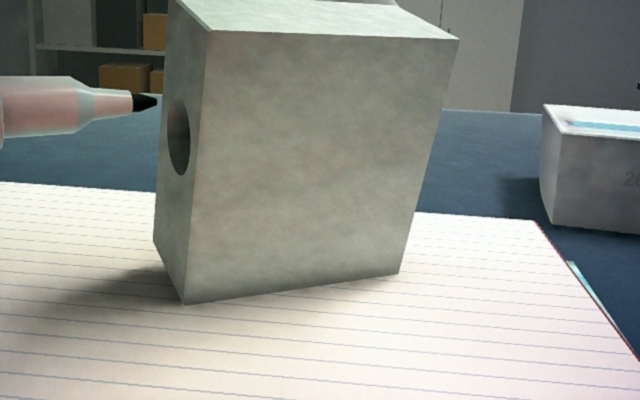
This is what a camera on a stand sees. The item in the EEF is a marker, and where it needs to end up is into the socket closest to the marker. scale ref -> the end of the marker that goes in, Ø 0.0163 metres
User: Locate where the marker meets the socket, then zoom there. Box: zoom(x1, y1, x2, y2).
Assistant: zoom(0, 0, 320, 320)
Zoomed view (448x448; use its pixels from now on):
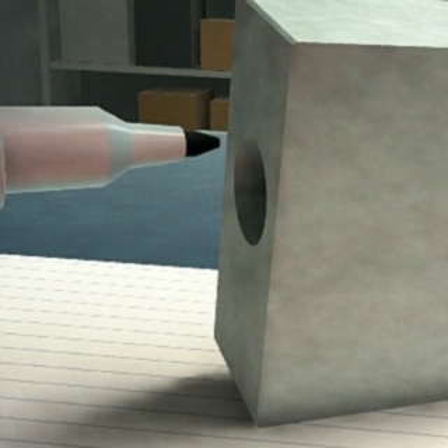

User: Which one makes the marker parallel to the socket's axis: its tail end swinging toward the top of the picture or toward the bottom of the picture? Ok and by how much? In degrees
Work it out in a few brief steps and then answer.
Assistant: Leading end at (218, 142)
20 mm back along its center line: (85, 147)
If it were straight, that would be at (83, 144)
The difference has a component of 3.6 px toward the bottom of the picture
At about 6.94 px/mm, that's 3.6 / 6.94 = 0.5 mm
Its tail end leans asin(0.5 / 20) = 1° that way, so its leading end points toward the top of the picture
Answer: 1 degree up

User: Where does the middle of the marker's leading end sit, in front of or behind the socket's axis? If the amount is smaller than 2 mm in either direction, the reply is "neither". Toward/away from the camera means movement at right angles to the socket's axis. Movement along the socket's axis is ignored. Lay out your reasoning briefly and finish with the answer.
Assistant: Leading end at (218, 142), socket at (249, 190)
Gap along the axis ≈ 6.3 mm
Pushed straight in, it lands at (257, 142)
Its miss has a component of 10.6 px toward the viewer
Scale that way ≈ 1.81 px/mm
Offset = 10.6 / 1.81 = 5.9 mm
Answer: in front

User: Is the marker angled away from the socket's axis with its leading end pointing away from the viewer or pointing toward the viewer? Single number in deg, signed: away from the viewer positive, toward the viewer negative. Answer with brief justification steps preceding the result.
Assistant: Leading end at (218, 142)
20 mm back along its center line: (85, 147)
If it were straight, that would be at (83, 144)
The difference has a component of 1.4 px toward the viewer
At about 0.98 px/mm, that's 1.4 / 0.98 = 1.4 mm
Its tail end leans asin(1.4 / 20) = 4° that way, so its leading end points away from the viewer
Answer: 4

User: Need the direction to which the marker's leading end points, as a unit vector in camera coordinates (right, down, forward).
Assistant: [0.85, -0.11, 0.52]

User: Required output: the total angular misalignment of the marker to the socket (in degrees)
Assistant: 4
